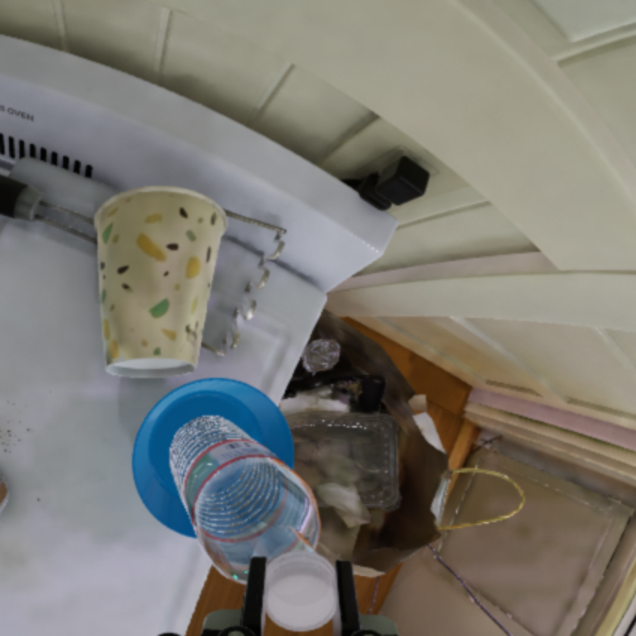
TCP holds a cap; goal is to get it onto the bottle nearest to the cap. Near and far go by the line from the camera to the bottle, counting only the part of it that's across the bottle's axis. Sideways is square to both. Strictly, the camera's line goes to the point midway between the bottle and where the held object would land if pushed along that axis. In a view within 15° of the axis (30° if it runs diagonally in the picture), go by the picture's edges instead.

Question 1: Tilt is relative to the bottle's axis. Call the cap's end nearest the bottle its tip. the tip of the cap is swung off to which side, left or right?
right
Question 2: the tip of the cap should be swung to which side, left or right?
left
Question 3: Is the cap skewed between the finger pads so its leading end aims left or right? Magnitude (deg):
0°
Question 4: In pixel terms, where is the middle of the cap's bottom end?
(300, 581)
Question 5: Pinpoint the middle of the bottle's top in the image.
(291, 569)
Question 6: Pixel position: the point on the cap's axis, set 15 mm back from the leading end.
(300, 604)
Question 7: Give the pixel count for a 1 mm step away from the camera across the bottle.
2.0
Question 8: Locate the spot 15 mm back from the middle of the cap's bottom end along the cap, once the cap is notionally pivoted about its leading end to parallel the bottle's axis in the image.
(315, 602)
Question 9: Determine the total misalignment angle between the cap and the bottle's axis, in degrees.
20°
